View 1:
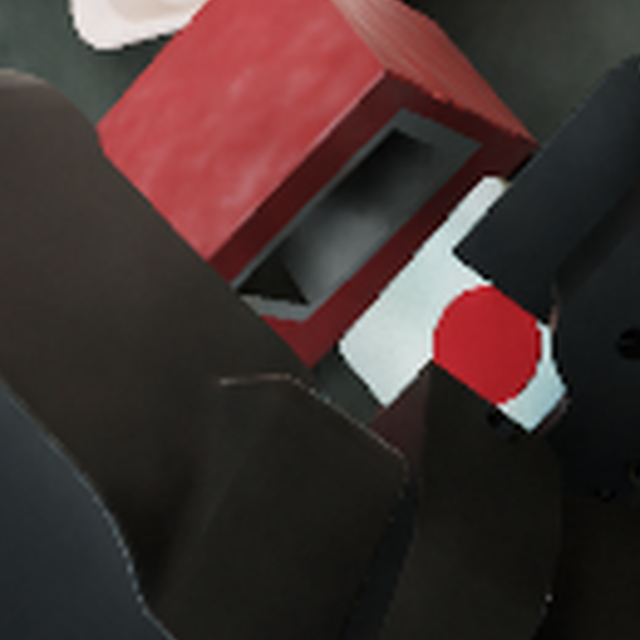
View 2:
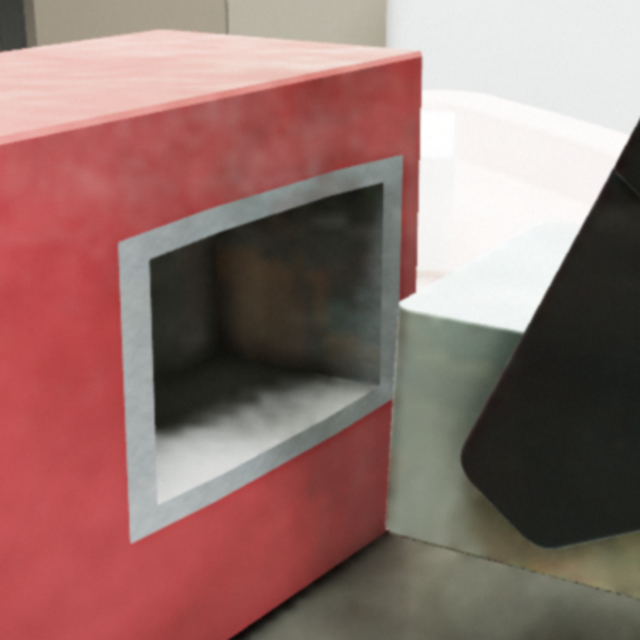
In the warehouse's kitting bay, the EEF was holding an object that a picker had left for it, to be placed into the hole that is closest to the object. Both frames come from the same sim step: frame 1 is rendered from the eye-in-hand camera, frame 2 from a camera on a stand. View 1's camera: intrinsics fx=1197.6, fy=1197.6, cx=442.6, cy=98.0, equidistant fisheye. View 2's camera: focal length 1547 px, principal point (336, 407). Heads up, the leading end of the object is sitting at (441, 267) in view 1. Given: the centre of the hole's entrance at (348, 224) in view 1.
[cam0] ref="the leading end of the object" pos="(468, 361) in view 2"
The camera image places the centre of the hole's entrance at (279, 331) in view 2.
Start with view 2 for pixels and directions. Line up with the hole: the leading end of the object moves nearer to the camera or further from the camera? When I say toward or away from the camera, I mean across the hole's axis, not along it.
nearer

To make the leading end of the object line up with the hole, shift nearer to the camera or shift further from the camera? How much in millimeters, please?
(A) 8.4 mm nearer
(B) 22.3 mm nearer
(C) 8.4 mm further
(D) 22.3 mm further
A

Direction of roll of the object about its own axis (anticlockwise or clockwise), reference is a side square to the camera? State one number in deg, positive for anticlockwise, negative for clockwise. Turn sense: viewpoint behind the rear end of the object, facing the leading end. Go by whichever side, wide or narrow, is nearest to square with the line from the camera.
21

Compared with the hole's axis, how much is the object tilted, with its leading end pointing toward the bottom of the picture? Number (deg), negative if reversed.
-1
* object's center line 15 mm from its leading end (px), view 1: (500, 331)
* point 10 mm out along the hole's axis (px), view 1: (379, 267)
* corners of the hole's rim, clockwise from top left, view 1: (391, 128), (462, 157), (312, 306), (231, 292)
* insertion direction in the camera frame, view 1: [-0.54, -0.67, 0.50]
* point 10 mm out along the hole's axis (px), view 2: (366, 348)
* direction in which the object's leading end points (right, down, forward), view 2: [-0.89, -0.20, 0.41]
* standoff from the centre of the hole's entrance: 16.8 mm
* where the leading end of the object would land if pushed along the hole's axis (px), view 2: (323, 333)
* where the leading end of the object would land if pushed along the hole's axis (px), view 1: (388, 194)
